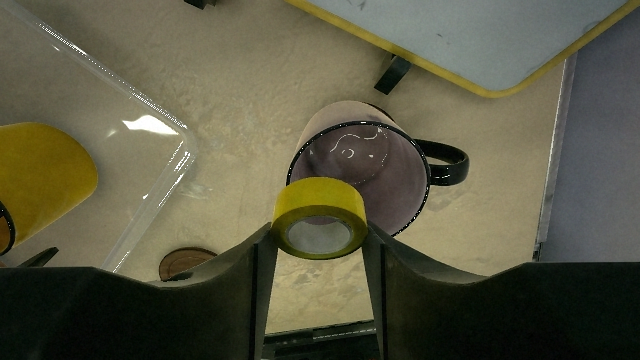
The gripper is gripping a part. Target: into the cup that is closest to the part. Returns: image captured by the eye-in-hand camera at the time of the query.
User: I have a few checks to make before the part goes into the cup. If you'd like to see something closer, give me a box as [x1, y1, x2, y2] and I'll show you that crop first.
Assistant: [170, 0, 500, 330]
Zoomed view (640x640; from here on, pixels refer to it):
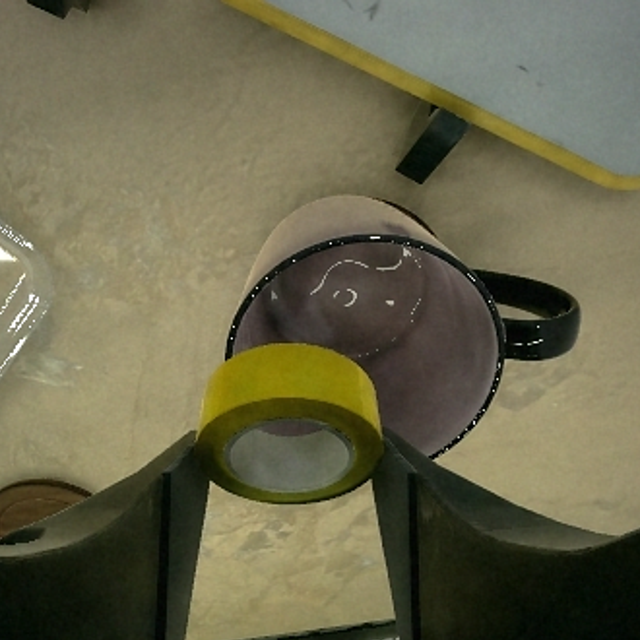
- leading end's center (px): (289, 404)
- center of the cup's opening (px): (363, 369)
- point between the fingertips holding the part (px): (289, 420)
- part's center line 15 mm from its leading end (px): (289, 450)
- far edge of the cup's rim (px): (371, 471)
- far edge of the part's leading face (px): (300, 452)
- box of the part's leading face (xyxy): [203, 342, 375, 453]
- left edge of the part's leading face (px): (205, 411)
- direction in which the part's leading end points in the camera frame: [0.00, -0.70, 0.72]
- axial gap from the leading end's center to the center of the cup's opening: 26 mm
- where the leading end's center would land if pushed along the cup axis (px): (290, 359)

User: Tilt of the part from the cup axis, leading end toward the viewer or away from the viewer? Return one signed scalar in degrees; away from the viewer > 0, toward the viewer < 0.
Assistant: -17.4

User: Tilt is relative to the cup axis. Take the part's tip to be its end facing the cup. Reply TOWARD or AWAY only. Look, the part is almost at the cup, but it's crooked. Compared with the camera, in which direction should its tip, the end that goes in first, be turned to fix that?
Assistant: AWAY

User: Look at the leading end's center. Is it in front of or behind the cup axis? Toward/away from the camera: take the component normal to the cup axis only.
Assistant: in front

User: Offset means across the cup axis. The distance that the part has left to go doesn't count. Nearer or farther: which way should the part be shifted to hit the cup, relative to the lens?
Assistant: Farther
